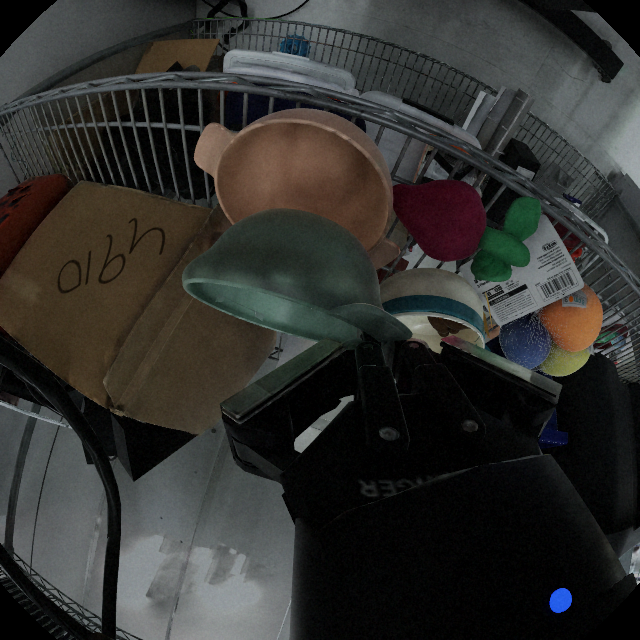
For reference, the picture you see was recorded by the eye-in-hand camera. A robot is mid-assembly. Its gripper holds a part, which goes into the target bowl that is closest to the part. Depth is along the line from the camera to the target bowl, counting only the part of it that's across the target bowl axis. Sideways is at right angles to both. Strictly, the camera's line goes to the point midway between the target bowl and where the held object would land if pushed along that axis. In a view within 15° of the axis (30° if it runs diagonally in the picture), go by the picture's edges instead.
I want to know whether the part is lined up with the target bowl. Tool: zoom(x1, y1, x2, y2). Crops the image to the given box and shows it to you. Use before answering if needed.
zoom(170, 60, 490, 380)
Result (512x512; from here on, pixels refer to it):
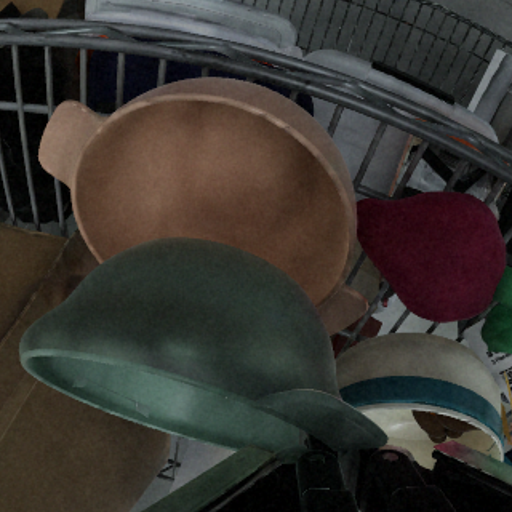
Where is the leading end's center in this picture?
(217, 293)
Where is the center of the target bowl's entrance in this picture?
(203, 232)
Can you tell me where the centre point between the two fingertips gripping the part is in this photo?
(326, 432)
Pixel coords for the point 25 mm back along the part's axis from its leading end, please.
(198, 351)
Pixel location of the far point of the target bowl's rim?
(171, 312)
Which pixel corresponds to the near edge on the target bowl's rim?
(256, 114)
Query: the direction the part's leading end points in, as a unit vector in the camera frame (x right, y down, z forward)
[0.27, -0.95, 0.18]
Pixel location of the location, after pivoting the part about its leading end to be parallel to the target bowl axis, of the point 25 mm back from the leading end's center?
(197, 342)
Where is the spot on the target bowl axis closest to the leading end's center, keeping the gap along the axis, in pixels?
(186, 264)
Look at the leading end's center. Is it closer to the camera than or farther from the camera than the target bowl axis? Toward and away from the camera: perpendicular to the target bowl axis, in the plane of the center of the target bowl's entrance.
Farther
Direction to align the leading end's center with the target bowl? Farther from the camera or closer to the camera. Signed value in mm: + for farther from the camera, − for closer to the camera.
-8
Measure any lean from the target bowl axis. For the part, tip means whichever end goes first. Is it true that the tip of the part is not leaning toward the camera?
No
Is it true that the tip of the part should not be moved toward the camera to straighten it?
Yes
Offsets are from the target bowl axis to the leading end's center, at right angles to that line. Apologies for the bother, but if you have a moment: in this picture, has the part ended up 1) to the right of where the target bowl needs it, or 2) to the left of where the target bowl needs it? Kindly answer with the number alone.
1
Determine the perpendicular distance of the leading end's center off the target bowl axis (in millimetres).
17
